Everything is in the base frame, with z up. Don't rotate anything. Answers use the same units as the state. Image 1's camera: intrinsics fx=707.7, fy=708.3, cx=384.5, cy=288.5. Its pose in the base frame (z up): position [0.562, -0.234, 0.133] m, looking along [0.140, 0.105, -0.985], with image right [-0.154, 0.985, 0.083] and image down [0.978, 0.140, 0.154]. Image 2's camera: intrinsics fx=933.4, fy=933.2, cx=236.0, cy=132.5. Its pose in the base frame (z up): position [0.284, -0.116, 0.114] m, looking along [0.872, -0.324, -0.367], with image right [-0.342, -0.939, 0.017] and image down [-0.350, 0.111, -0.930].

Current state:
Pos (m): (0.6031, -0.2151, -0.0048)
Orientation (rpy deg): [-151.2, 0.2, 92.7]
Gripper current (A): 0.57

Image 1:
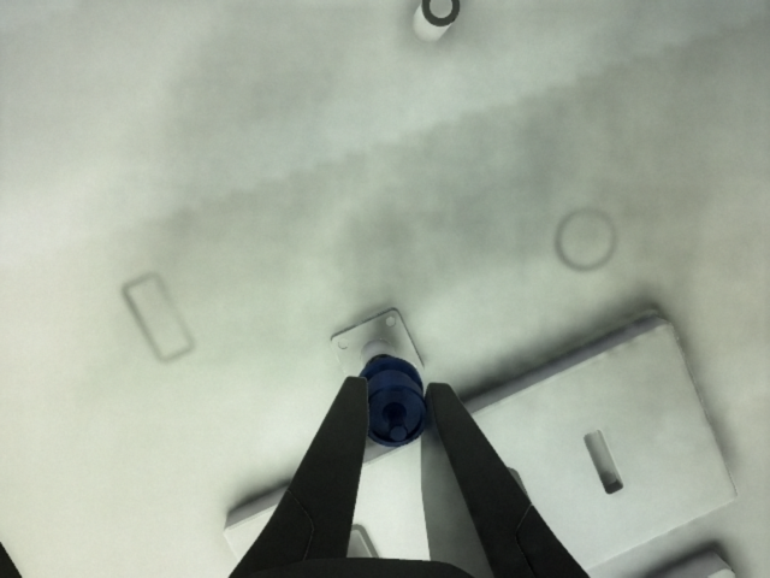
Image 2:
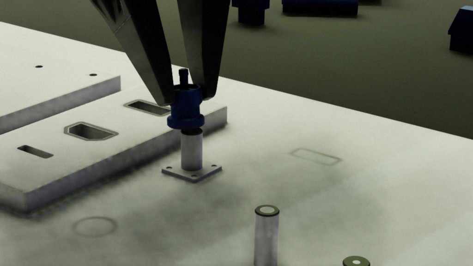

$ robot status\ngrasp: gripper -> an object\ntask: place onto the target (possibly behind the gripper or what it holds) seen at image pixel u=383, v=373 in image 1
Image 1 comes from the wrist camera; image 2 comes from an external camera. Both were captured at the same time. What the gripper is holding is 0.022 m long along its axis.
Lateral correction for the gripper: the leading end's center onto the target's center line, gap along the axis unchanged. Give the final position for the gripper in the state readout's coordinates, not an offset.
(0.6006, -0.2166, -0.0048)
